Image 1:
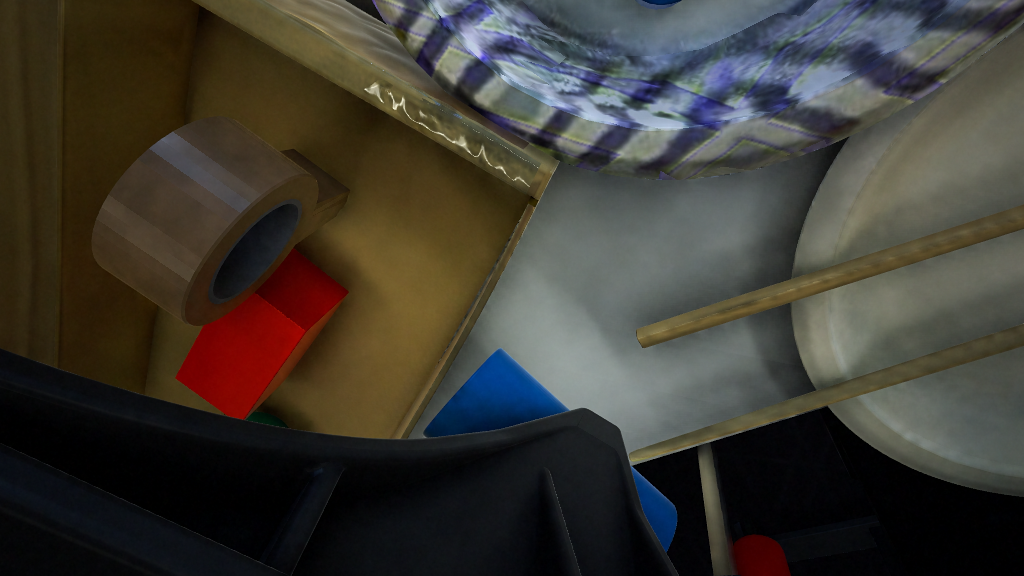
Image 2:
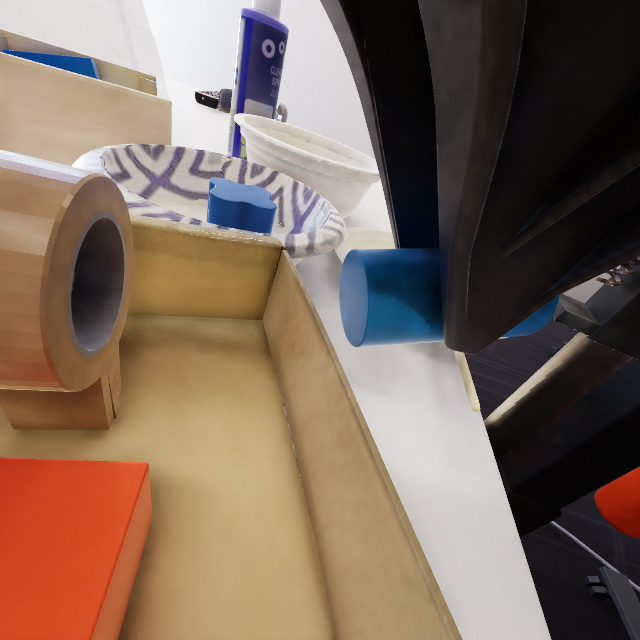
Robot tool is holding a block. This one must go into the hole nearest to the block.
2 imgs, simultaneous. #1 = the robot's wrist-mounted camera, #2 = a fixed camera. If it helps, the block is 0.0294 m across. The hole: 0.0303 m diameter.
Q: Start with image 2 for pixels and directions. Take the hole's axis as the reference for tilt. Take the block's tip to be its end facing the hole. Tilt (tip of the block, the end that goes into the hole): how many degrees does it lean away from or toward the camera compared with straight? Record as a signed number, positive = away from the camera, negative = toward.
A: 7°

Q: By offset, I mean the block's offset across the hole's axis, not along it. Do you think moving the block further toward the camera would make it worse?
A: No

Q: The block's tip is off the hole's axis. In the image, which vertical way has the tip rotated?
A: Down

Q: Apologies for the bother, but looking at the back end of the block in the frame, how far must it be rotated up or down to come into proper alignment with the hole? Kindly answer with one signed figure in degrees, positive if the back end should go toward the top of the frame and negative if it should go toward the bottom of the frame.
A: -11°

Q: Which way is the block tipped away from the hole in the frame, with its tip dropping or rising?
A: dropping

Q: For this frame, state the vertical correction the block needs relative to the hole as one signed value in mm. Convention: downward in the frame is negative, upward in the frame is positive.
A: -6 mm
